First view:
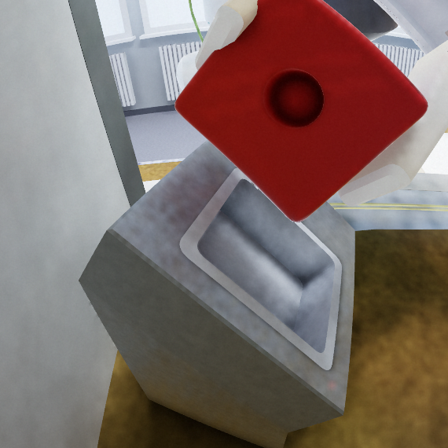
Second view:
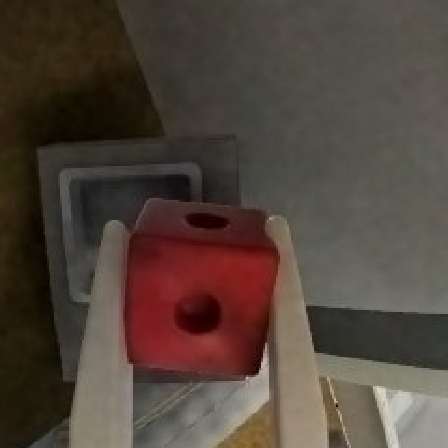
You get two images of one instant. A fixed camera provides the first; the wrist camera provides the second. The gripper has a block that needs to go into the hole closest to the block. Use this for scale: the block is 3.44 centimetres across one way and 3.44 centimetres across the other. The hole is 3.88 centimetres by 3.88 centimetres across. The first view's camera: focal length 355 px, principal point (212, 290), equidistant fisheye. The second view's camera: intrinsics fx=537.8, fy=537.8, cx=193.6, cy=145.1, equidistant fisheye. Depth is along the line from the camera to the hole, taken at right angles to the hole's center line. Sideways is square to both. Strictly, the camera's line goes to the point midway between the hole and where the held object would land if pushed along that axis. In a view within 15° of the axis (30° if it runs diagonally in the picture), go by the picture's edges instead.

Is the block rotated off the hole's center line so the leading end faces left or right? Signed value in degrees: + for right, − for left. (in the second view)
-2

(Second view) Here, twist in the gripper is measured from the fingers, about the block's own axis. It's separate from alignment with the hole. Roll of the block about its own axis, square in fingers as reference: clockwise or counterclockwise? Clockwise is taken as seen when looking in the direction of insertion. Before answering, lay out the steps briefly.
Across its leading end, its midline runs from (142, 251) to (259, 264)
Square in the fingers, that would run from (142, 260) to (260, 256)
So it's rolled about 9° clockwise
So: clockwise

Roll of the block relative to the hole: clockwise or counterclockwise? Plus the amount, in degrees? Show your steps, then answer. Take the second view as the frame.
Across its leading end, its midline runs from (142, 251) to (259, 264)
Matched to the hole, that would run from (142, 260) to (260, 255)
So it's rolled about 9° clockwise
So: 9 degrees clockwise

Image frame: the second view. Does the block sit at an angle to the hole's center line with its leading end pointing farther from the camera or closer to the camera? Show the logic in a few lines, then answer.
Leading end at (201, 258)
30 mm back along its center line: (197, 305)
If it were straight, that would be at (197, 294)
The difference has a component of 10.3 px farther from the camera
At about 3.95 px/mm, that's 10.3 / 3.95 = 2.6 mm
Its rear end leans asin(2.6 / 30) = 5° that way, so its leading end points closer to the camera
So: closer
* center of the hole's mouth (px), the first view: (280, 256)
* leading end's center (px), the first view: (255, 152)
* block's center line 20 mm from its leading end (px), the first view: (315, 90)
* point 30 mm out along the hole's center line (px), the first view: (372, 182)
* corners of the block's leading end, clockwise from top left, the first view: (166, 107), (228, 103), (316, 189), (294, 229)
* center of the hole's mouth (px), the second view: (132, 236)
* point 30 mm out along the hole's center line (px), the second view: (115, 264)
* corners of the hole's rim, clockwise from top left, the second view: (68, 178), (190, 173), (196, 292), (79, 294)
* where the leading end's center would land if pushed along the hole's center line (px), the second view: (202, 245)
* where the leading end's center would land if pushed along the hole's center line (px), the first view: (219, 192)

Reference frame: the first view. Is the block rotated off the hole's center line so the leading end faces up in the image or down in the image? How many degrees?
1 degree down
